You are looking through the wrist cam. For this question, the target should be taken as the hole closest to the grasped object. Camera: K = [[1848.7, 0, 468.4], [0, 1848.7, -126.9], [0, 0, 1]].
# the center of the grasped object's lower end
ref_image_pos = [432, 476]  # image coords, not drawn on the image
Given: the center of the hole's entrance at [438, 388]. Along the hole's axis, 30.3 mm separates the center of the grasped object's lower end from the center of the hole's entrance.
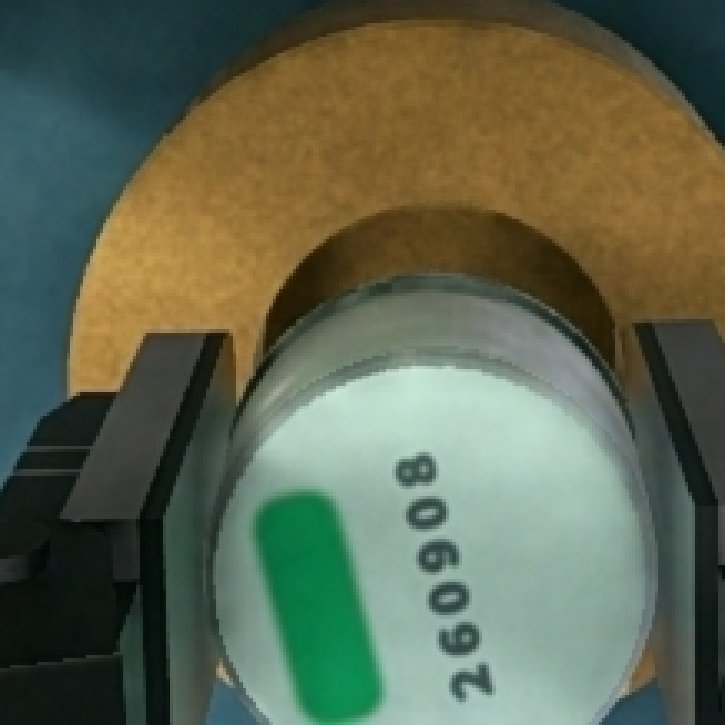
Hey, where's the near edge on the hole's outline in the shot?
[442, 202]
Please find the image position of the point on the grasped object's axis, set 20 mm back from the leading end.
[430, 580]
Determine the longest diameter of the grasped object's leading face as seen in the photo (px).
415 px
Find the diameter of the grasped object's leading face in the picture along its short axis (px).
406 px
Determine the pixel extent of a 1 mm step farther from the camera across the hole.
10.1
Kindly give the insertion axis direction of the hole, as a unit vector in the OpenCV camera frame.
[-0.01, -0.05, 1.00]
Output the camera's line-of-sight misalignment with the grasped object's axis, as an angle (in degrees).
20.4 degrees
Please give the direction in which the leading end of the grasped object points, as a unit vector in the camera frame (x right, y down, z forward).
[-0.01, -0.04, 1.00]
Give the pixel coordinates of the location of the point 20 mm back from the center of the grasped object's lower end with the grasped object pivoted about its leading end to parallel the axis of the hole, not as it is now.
[430, 583]
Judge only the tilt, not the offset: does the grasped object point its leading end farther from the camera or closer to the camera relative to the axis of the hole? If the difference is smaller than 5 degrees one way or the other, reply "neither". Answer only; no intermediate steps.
neither
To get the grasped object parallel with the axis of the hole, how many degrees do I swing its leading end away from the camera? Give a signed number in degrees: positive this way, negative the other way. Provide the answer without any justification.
-0.6
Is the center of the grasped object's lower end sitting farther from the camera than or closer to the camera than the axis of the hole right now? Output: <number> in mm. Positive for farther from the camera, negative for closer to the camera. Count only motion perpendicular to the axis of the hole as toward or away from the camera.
-3
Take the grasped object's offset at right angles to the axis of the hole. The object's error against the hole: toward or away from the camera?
Toward
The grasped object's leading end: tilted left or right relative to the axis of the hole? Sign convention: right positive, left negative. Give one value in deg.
-0.1
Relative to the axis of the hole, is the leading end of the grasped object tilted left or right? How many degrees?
Left, 0.1 degrees
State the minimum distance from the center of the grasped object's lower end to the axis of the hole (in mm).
3 mm
